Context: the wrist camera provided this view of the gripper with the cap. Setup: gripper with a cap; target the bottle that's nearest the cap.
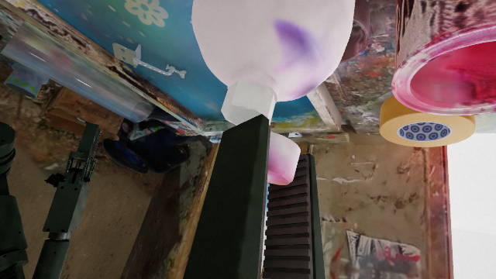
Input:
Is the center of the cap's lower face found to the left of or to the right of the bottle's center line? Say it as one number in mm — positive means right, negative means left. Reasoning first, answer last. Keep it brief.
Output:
Leading end at [273, 144], bottle at [245, 118]
Gap along the axis ≈ 4.2 mm
Pushed straight on, it lands at [274, 136]
Its miss has a component of 32.8 px right
Scale that way ≈ 2.17 px/mm
Offset = 32.8 / 2.17 = 15.1 mm
Final answer: 15.1

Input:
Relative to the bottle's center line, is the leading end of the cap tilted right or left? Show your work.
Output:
Leading end at [273, 144]
10 mm back along its center line: [266, 163]
If it were straight, that would be at [268, 163]
The difference has a component of 1.7 px left
At about 2.17 px/mm, that's 1.7 / 2.17 = 0.8 mm
Its rear end leans asin(0.8 / 10) = 5° that way, so its leading end points right
Final answer: right

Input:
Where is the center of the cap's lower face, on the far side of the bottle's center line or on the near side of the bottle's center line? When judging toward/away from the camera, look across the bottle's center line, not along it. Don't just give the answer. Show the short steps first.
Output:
Leading end at [273, 144], bottle at [245, 118]
Gap along the axis ≈ 4.2 mm
Pushed straight on, it lands at [274, 136]
Its miss has a component of 9.6 px to the far side
Scale that way ≈ 0.88 px/mm
Offset = 9.6 / 0.88 = 10.9 mm
Final answer: far side

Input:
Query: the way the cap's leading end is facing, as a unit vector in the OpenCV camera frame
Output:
[0.32, -0.88, 0.34]
